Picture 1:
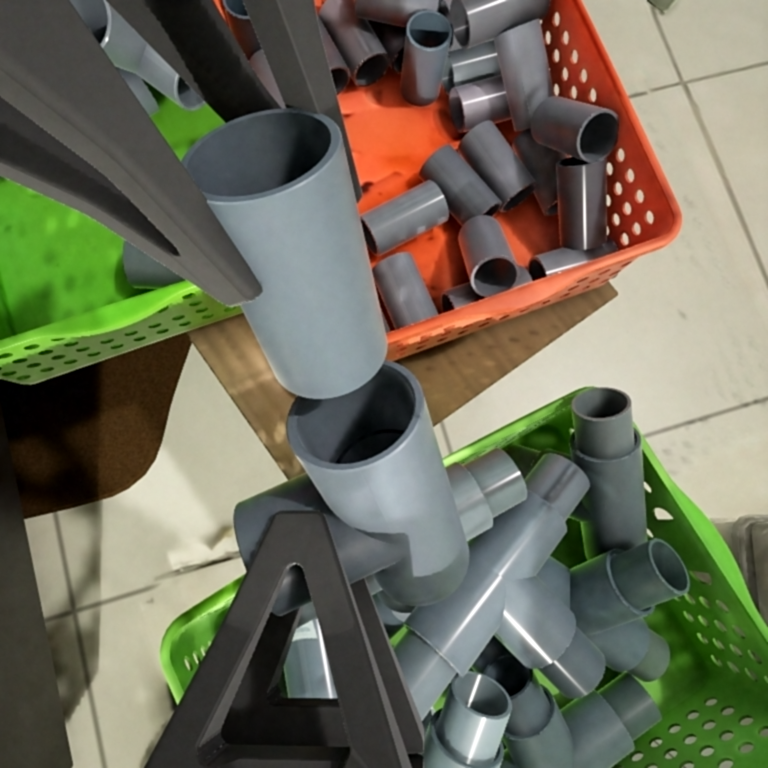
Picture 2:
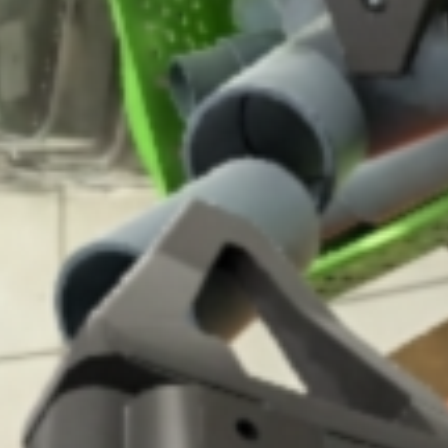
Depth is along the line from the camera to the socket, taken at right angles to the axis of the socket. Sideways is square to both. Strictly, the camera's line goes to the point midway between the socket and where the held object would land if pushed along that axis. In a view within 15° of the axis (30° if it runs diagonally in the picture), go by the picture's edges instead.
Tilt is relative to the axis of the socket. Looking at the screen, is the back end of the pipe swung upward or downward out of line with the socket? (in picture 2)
upward
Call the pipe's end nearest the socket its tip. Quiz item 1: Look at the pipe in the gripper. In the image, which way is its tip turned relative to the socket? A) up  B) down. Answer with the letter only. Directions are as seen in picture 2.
B
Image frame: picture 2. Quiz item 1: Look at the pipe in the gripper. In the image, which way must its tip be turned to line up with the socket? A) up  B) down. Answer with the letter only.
A
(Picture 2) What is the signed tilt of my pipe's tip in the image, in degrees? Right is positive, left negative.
5°
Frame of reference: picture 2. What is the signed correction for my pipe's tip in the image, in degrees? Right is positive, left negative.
-5°
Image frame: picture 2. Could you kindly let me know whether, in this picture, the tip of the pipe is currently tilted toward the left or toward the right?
The tip is tilted toward the right.
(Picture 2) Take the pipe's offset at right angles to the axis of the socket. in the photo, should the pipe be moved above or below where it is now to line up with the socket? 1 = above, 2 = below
1
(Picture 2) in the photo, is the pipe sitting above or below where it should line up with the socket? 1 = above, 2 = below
2
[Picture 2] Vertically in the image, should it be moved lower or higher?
Higher
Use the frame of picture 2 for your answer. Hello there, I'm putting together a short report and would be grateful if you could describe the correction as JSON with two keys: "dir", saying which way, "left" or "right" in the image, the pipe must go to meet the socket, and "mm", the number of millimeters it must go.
{"dir": "left", "mm": 4.6}
